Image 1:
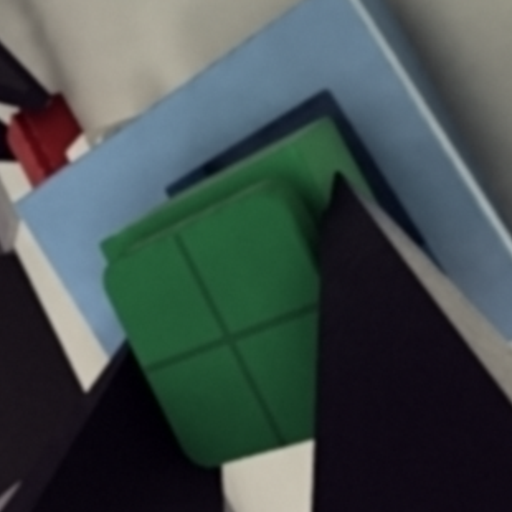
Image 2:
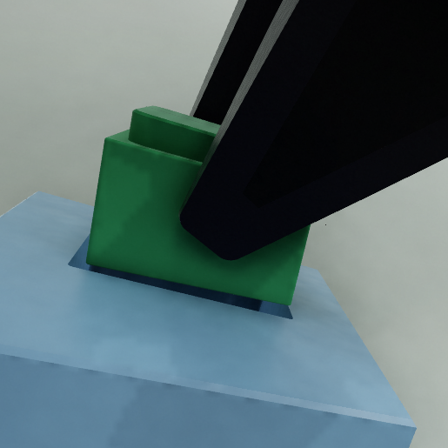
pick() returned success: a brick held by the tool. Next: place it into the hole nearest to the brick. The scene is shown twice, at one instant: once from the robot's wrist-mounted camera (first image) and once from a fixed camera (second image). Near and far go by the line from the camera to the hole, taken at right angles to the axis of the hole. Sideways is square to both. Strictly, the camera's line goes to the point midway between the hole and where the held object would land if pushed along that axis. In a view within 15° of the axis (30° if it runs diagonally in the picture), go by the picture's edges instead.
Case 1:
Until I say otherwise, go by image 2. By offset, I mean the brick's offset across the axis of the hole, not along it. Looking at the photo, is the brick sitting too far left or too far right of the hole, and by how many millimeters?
Too far right, 1.3 mm
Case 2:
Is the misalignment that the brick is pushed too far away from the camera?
No
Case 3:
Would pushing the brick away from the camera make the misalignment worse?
No
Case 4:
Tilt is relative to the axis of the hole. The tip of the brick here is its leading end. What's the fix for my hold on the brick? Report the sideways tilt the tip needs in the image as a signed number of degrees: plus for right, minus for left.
-3.5°
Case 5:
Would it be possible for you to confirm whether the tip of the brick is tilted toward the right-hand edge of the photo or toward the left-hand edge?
It is tilted toward the right-hand edge.
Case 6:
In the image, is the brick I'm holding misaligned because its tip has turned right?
Yes
